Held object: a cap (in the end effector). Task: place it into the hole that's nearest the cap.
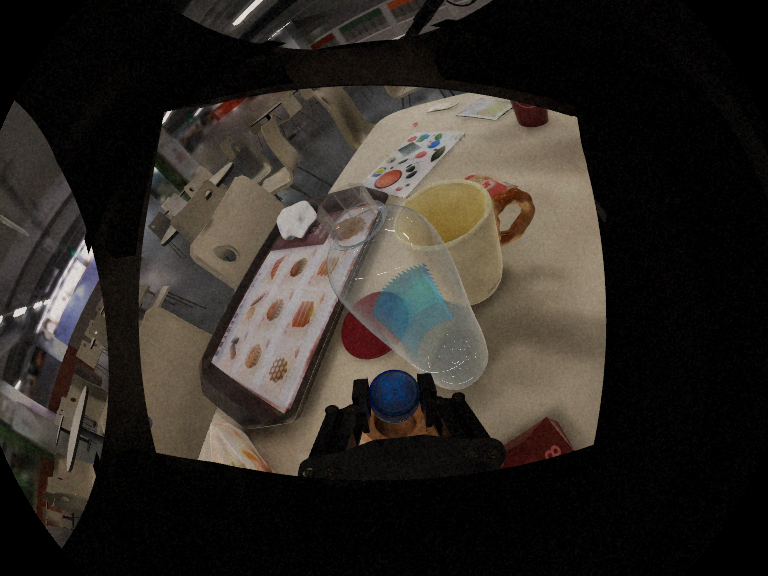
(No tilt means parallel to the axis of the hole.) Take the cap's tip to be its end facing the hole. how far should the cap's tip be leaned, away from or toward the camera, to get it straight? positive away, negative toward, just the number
-7°
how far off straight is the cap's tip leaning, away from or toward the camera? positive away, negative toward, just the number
+7°
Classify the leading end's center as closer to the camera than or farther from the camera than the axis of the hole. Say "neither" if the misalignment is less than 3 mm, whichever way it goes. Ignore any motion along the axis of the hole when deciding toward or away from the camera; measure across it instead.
neither
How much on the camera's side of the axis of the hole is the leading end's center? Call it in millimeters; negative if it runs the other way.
2.1
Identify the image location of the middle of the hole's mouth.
(395, 418)
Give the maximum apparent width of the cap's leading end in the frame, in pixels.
49
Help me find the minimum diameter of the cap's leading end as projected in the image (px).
44
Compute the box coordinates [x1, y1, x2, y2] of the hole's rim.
[373, 400, 417, 438]
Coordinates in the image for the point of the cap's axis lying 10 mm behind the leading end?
(394, 395)
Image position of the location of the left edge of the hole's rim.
(373, 419)
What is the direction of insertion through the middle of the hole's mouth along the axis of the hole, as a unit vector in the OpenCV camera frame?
[0.04, 0.76, 0.65]
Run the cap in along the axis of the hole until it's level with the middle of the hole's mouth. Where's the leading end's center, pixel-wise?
(395, 421)
